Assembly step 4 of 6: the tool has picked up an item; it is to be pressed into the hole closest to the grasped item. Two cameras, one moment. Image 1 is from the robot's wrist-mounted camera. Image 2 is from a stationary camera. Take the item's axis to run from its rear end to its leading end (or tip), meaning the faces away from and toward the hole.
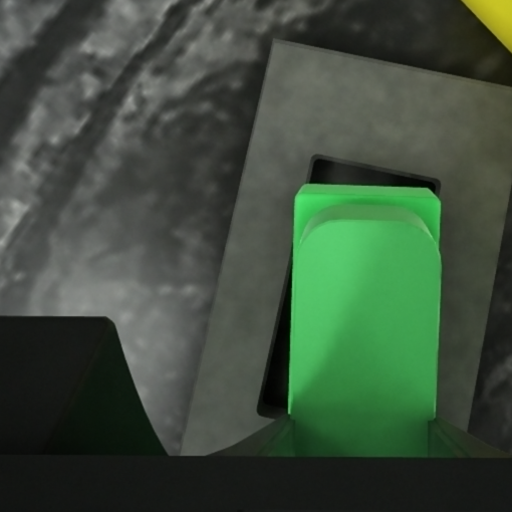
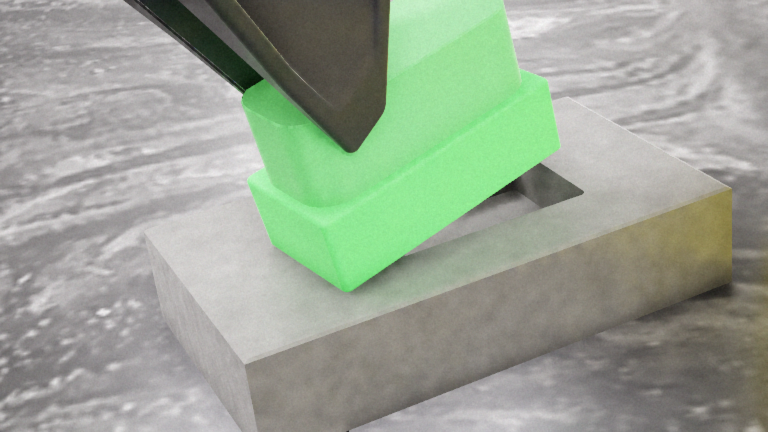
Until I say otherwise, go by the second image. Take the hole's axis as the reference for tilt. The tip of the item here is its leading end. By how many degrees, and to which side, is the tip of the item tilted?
8° to the right

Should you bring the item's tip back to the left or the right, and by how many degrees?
The left, 8°

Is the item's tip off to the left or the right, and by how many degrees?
The right, 8°

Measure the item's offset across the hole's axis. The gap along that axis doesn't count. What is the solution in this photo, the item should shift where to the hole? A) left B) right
B

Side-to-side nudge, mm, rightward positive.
2.0 mm

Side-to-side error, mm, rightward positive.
-2.0 mm

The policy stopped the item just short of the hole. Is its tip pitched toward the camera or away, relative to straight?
Its tip is pitched away from the camera.

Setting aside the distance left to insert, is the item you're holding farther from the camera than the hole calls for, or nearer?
Nearer

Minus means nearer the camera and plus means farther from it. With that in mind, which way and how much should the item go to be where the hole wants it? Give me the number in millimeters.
+4.8 mm

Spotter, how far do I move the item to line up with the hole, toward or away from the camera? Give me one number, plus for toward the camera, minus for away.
-4.8 mm

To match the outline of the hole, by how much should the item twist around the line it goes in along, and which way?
Clockwise, 10°.
